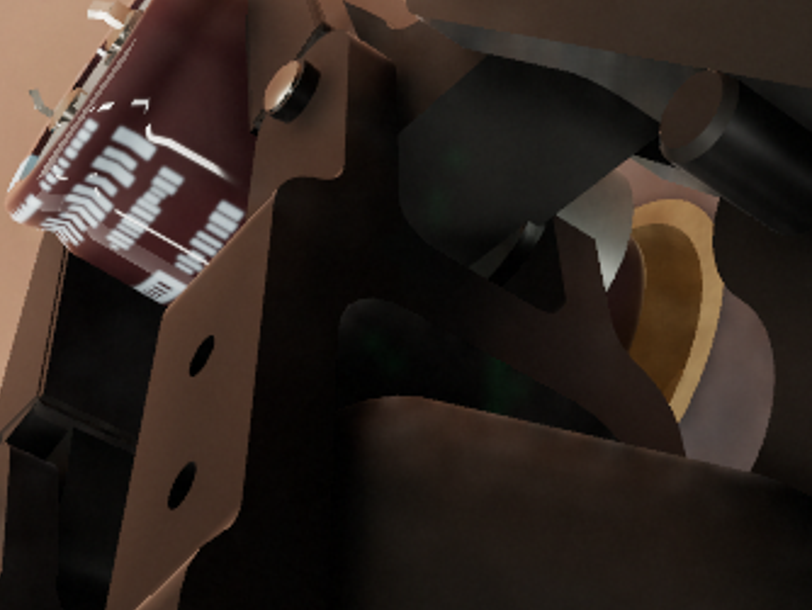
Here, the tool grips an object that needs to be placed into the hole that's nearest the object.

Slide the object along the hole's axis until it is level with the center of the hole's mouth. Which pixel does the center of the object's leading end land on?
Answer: (572, 366)

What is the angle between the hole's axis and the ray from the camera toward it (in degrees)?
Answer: 63 deg

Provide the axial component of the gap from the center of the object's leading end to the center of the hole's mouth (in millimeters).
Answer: 2 mm

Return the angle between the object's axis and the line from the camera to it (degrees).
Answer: 64 deg

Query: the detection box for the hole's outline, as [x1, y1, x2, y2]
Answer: [478, 224, 702, 541]

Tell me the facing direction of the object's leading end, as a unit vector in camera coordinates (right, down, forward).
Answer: [0.78, 0.56, 0.28]

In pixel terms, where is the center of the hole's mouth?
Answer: (584, 373)

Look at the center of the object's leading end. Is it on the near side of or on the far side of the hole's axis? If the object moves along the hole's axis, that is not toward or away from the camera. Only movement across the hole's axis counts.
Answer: far side

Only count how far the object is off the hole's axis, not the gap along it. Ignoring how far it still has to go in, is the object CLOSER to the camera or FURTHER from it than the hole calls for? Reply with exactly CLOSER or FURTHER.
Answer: FURTHER

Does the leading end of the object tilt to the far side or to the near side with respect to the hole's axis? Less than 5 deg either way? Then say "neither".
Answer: neither

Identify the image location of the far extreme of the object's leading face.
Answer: (509, 326)

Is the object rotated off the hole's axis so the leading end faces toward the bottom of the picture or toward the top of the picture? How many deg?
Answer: up, 1 deg

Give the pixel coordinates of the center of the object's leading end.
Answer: (557, 356)
